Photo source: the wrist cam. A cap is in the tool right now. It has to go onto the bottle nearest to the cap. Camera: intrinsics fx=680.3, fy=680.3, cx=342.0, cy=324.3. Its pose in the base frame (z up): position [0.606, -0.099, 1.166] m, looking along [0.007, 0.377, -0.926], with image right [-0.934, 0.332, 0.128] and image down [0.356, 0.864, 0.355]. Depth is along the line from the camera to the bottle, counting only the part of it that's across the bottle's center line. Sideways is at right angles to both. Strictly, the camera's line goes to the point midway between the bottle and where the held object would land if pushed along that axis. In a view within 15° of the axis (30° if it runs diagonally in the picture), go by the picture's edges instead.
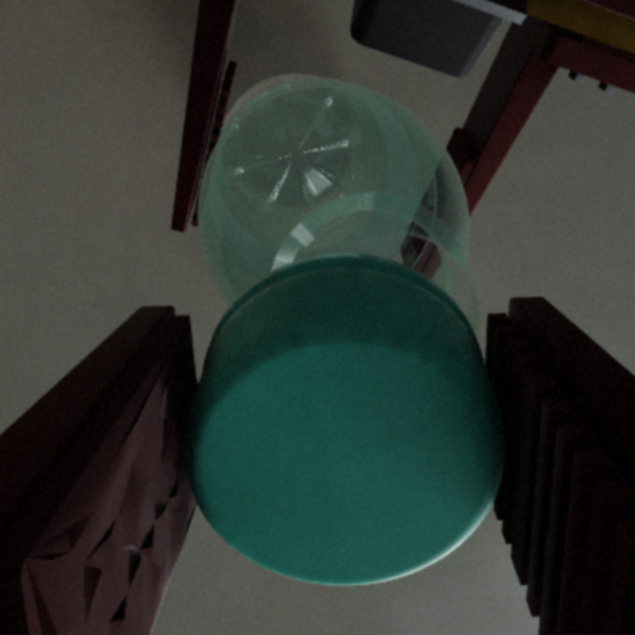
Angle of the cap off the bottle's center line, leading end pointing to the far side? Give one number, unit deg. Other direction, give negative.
-1.7

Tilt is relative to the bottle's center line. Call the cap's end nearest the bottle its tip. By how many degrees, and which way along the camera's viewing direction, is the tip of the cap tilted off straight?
1.7° toward the camera

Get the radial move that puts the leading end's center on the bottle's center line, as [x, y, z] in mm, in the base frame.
[-8.2, 2.7, 0.0]

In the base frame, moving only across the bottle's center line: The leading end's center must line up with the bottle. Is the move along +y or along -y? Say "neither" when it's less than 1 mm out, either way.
+y

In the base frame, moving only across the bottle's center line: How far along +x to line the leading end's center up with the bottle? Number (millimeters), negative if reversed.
-8.2

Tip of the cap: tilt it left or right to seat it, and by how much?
Left by 8.0°

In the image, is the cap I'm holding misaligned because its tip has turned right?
Yes

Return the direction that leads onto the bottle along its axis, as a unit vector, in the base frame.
[0.00, 0.00, -1.00]

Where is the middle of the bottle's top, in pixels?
(370, 295)

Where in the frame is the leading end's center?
(343, 383)

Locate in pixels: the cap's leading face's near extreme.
(290, 262)

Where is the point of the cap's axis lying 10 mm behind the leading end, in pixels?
(344, 430)

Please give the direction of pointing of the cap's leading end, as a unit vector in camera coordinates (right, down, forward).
[-0.01, -0.43, 0.90]

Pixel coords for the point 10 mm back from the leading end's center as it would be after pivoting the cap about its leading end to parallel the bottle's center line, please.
(356, 424)

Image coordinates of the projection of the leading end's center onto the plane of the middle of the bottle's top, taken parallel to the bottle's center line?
(318, 298)

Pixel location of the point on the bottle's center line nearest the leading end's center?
(414, 378)
